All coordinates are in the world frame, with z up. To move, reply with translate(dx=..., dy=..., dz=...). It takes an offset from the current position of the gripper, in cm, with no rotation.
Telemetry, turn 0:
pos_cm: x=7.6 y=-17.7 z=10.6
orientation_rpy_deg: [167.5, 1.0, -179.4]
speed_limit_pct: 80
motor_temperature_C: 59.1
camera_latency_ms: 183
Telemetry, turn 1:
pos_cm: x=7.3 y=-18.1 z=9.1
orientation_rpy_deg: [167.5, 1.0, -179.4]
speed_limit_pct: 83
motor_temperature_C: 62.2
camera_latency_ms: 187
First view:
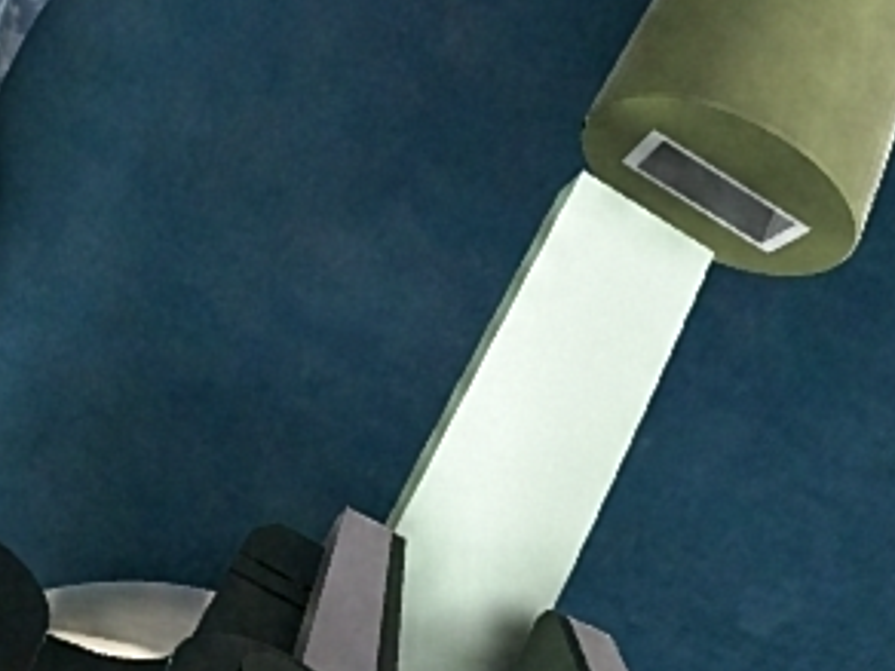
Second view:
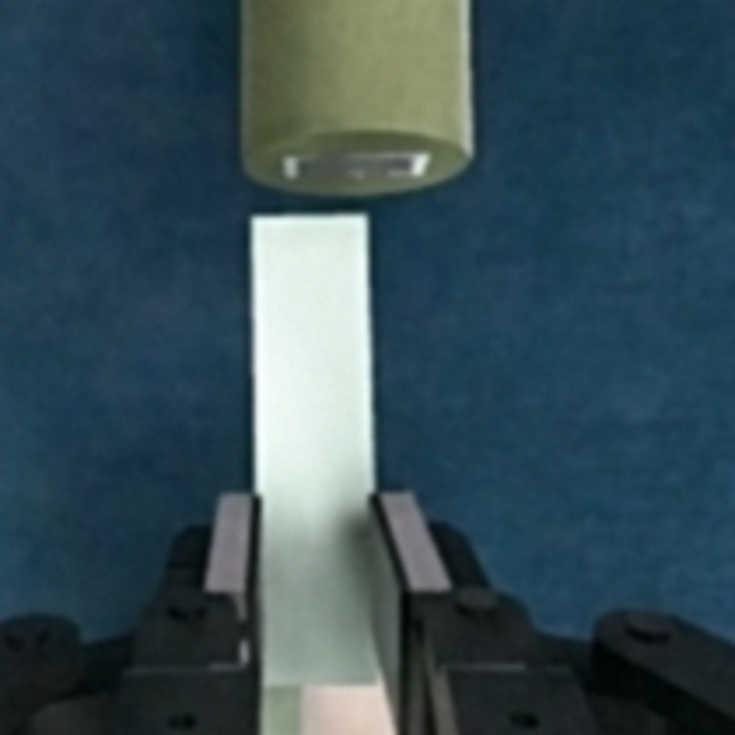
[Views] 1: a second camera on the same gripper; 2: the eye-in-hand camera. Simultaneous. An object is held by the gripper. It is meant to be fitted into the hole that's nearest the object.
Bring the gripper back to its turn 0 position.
translate(dx=0.3, dy=0.4, dz=1.5)

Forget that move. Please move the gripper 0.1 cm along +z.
translate(dx=0.0, dy=0.0, dz=0.1)

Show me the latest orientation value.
[167.5, 1.0, -179.4]
